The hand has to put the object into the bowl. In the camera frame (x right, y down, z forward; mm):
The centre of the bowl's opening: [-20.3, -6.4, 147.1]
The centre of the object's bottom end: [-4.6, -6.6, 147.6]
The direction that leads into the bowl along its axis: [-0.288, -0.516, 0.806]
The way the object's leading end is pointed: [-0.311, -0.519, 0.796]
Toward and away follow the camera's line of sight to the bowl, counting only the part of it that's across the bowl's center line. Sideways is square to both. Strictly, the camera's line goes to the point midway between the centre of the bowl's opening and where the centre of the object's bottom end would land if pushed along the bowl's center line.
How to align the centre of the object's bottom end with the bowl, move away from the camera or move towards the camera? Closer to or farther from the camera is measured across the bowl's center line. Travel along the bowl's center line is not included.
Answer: towards
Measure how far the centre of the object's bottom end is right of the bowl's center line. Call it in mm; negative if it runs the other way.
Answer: 14.4
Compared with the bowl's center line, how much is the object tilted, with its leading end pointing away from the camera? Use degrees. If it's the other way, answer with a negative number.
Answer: -1
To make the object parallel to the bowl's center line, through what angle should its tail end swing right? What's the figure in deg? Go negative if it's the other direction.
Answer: -1
